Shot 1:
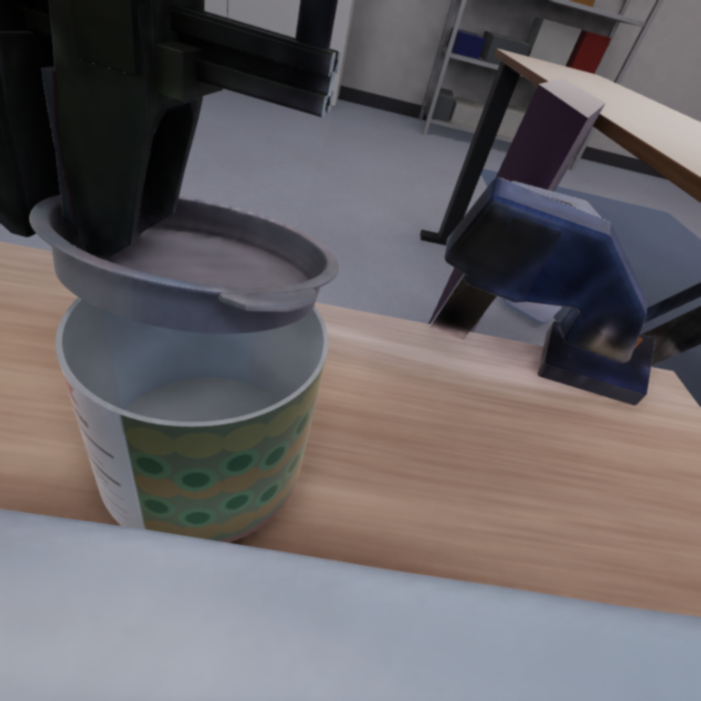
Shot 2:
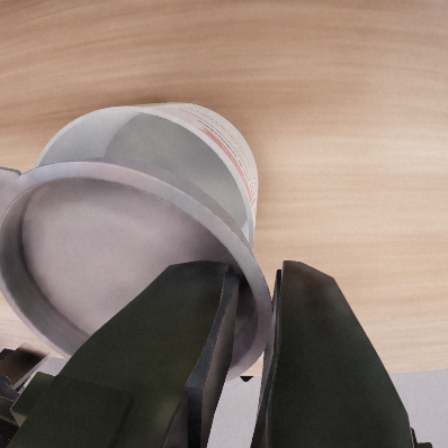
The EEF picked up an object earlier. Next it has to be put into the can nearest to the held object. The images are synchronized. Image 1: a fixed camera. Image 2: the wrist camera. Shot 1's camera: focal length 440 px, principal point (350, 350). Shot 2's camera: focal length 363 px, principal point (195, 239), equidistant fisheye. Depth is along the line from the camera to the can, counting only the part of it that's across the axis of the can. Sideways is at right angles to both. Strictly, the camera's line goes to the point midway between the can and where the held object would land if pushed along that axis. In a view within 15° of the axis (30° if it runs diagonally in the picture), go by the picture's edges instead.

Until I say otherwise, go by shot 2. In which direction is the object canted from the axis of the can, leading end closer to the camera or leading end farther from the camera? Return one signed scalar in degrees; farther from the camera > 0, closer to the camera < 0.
-11
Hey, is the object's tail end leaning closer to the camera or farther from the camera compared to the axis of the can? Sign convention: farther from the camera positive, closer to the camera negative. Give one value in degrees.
11
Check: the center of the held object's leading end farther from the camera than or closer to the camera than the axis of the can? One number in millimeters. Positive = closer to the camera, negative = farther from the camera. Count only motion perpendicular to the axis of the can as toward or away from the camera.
-2.5
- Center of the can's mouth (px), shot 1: (204, 326)
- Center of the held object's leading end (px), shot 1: (197, 274)
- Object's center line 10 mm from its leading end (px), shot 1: (201, 234)
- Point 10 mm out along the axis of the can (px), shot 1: (203, 293)
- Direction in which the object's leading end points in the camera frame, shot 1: [-0.25, 0.85, 0.46]
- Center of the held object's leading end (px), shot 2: (130, 275)
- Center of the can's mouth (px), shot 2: (127, 232)
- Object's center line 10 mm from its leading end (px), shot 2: (115, 305)
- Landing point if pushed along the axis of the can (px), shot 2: (144, 257)
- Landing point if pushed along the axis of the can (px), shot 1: (198, 307)
